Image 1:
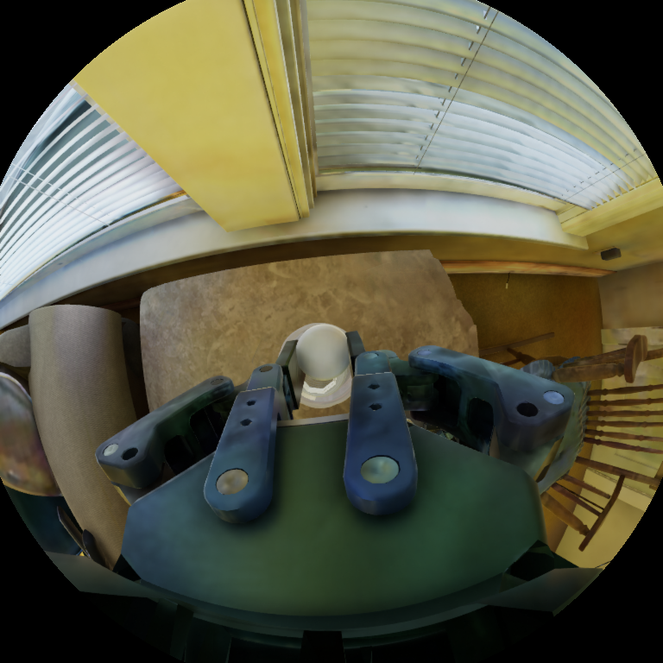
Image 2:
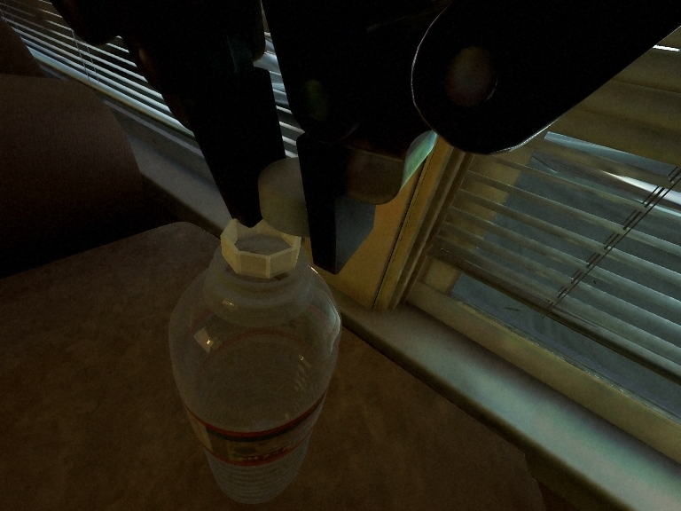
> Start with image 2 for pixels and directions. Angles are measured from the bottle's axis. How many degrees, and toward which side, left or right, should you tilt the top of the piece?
6 degrees, right
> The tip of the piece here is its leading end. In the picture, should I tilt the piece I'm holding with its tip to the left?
Yes
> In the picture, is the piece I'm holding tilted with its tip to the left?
No
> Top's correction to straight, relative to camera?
3° away from the camera.
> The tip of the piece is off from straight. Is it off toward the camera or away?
away
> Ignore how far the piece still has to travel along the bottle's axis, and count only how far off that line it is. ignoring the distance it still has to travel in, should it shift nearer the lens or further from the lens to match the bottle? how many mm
nearer the lens, 6.4 mm
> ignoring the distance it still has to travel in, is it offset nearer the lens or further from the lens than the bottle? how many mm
further from the lens, 6.4 mm
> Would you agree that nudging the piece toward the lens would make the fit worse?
No
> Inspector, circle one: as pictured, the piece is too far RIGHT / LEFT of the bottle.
Right
